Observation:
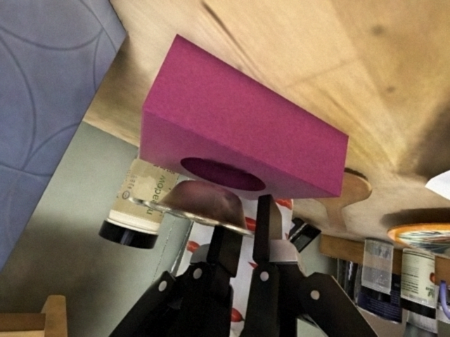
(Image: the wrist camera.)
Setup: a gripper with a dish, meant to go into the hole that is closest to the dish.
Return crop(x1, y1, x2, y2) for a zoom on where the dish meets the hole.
crop(150, 100, 310, 260)
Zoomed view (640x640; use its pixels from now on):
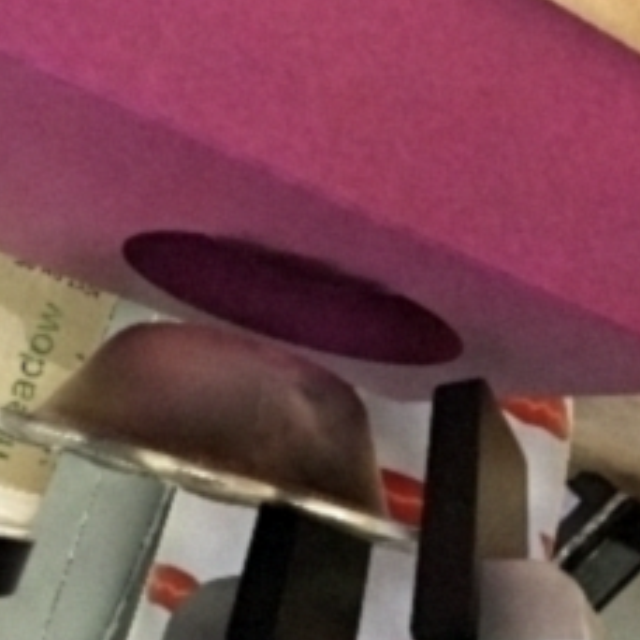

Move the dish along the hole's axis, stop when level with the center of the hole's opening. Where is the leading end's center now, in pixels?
[262, 301]

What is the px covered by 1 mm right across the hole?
5.7

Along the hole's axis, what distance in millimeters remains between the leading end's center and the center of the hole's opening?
10.2 mm

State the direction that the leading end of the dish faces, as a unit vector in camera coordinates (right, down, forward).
[0.27, -0.92, 0.29]

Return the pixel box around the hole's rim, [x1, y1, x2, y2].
[121, 230, 462, 365]

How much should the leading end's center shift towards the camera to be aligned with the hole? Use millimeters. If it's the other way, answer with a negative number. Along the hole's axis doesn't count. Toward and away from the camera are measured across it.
2.6

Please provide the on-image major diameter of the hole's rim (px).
356 px

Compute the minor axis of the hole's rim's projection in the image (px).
87 px

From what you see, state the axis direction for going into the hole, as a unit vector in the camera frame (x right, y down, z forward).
[0.28, -0.92, 0.28]

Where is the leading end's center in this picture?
[245, 356]

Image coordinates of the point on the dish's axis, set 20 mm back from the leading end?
[210, 469]

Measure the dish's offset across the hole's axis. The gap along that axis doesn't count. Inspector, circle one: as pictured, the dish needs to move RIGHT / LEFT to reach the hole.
Right

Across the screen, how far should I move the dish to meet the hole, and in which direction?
4.7 mm to the right

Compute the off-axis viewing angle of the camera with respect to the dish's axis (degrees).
80°

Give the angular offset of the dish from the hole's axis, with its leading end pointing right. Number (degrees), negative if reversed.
-1

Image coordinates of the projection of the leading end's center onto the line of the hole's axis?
[272, 361]

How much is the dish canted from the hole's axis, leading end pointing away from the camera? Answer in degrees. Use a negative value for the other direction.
1
